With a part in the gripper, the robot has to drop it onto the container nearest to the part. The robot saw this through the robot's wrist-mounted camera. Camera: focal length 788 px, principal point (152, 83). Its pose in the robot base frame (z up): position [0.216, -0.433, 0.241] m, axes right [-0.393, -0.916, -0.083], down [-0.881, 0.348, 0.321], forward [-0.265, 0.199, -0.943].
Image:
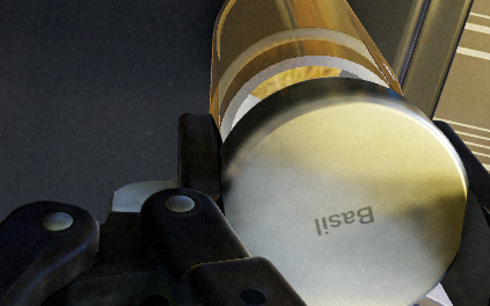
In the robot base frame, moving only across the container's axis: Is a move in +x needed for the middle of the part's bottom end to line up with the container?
yes
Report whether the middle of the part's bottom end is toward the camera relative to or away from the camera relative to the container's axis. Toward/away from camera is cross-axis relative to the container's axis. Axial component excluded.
away
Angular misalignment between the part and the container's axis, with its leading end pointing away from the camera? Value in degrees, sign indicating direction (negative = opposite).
0
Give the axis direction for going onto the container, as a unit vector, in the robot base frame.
[0.00, 0.00, -1.00]
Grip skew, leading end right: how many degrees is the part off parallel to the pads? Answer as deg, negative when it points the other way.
-1
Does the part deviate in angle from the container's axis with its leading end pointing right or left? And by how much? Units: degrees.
left, 5°
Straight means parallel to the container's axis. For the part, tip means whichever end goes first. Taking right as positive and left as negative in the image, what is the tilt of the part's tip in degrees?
-5°
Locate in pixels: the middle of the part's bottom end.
(328, 188)
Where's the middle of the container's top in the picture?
(307, 124)
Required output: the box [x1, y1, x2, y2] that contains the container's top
[213, 34, 403, 209]
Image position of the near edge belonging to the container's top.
(282, 37)
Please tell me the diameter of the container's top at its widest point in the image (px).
191 px
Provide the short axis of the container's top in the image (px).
174 px
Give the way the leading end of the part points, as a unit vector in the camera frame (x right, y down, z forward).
[0.00, -0.29, 0.96]
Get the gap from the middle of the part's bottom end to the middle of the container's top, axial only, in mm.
28 mm
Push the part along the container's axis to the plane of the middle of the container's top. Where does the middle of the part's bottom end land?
(312, 131)
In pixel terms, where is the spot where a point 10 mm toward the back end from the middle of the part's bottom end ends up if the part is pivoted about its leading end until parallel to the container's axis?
(335, 213)
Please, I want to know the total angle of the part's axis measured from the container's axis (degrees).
5°
